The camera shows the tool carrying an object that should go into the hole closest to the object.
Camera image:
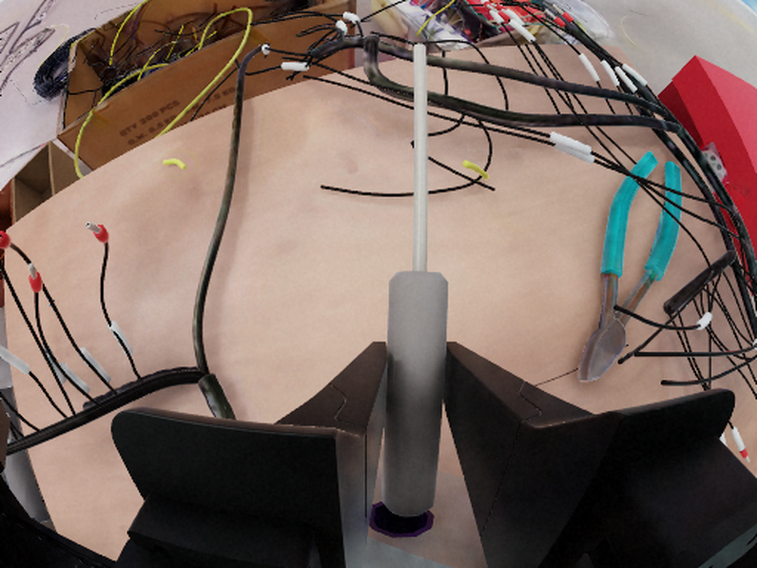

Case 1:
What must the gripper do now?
Move the object 2 mm to the left and 2 mm nearer to the camera. Then slide it straight in.
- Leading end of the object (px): x=407, y=506
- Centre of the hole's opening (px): x=399, y=517
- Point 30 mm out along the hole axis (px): x=407, y=434
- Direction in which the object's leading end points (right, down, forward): [-0.03, 1.00, -0.02]
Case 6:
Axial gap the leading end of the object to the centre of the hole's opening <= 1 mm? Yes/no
No
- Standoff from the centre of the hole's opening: 3 mm
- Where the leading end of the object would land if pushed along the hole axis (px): x=406, y=513
